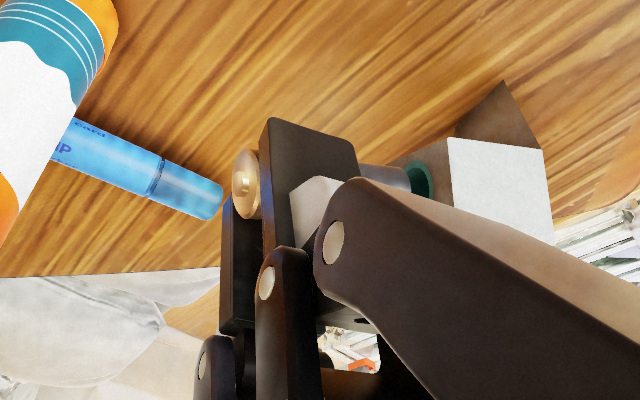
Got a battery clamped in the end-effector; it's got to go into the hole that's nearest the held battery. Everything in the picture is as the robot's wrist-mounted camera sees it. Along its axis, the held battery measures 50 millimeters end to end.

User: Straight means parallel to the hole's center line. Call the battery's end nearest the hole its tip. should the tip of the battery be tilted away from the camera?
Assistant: no
